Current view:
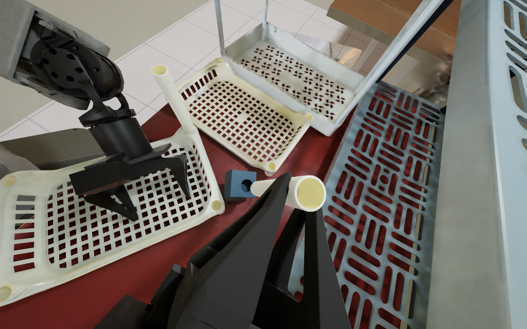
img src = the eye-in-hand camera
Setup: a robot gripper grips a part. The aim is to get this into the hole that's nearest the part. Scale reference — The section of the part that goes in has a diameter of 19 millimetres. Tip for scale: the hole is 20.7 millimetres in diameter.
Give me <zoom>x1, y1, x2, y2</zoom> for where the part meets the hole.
<zoom>200, 130, 300, 230</zoom>
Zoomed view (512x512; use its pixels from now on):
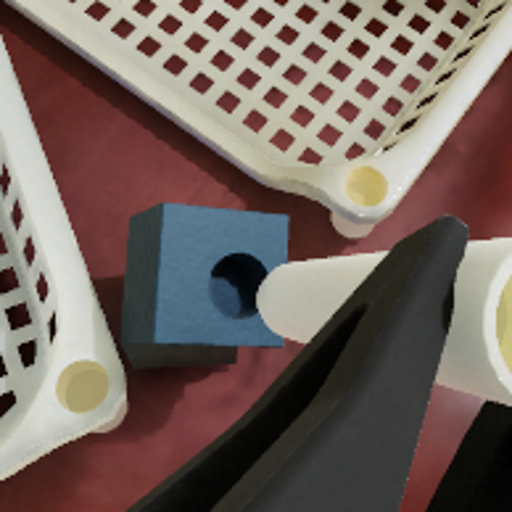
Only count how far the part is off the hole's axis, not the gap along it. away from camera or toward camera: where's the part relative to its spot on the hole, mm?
toward camera, 4.4 mm
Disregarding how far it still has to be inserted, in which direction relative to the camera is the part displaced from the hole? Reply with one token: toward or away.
toward
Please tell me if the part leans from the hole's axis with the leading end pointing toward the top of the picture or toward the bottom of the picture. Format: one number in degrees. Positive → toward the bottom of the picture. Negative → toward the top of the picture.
-2
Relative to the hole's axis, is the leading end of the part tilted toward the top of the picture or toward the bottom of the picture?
up
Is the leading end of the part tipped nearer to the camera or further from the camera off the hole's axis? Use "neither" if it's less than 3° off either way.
further
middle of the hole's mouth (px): (239, 285)
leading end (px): (283, 299)
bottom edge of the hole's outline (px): (242, 319)
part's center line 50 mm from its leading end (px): (334, 303)
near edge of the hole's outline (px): (208, 288)
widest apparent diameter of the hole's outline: 67 px
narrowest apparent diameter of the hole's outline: 62 px
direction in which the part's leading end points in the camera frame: [-0.26, 0.12, 0.96]
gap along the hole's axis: 42.3 mm
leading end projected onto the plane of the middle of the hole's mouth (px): (228, 303)
